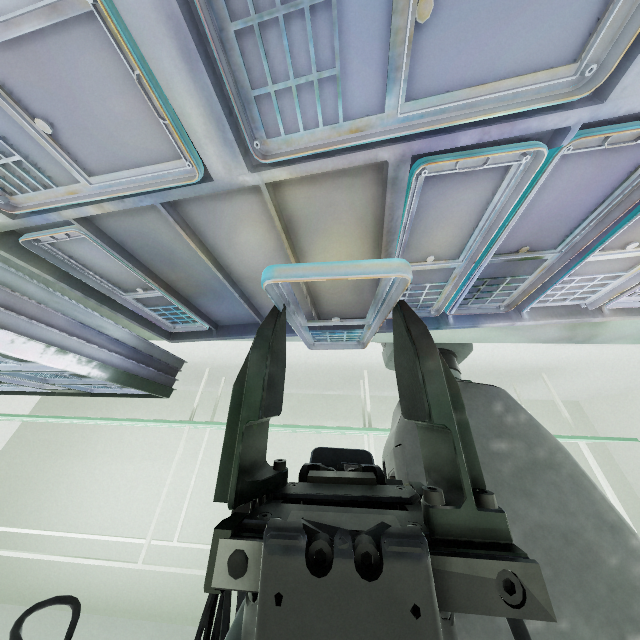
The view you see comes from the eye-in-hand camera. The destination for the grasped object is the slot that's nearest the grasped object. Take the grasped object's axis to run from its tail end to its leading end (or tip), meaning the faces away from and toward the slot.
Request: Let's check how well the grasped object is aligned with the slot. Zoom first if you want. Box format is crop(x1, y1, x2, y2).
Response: crop(80, 100, 440, 460)
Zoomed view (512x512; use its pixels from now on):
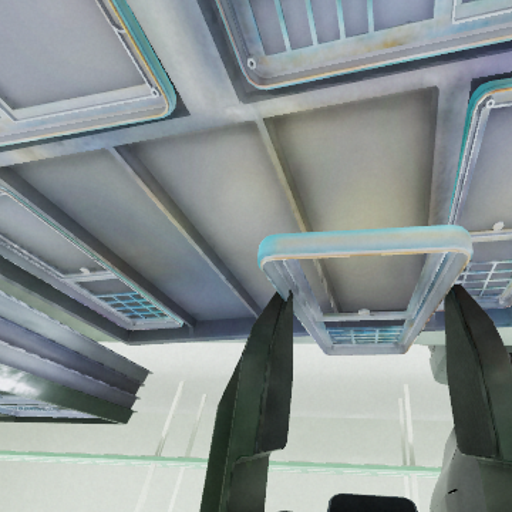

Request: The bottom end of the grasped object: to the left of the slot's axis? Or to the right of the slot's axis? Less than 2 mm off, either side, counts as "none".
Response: left

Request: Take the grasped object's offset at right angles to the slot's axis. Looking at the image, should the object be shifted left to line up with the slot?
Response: No

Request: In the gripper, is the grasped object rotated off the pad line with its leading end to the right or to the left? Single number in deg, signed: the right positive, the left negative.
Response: 0

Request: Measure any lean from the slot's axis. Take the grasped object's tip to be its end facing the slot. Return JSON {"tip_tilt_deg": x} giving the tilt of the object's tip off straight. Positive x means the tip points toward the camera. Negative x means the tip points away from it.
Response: {"tip_tilt_deg": 13}

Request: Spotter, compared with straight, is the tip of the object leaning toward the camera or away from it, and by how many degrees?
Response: Toward the camera, 13°

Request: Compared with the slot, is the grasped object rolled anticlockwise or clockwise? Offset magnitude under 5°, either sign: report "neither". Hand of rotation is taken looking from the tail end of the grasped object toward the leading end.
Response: clockwise

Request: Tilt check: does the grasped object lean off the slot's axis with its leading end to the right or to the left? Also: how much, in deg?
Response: left, 1°

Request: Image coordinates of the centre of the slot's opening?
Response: [369, 252]

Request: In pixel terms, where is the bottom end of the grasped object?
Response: [363, 312]

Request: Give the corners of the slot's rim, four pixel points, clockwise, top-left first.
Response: [261, 118], [441, 79], [421, 316], [340, 321]

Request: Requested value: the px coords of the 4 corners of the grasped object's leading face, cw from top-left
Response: [254, 231], [474, 219], [405, 343], [325, 344]

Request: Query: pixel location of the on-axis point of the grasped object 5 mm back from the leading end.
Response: [364, 322]

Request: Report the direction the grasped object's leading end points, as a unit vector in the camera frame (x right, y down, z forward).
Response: [0.00, -0.94, 0.33]

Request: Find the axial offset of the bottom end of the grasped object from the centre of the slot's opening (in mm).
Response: 38.2 mm

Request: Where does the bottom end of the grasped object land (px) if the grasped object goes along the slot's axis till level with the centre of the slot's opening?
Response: [363, 252]

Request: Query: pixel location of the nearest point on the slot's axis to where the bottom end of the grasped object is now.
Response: [370, 311]
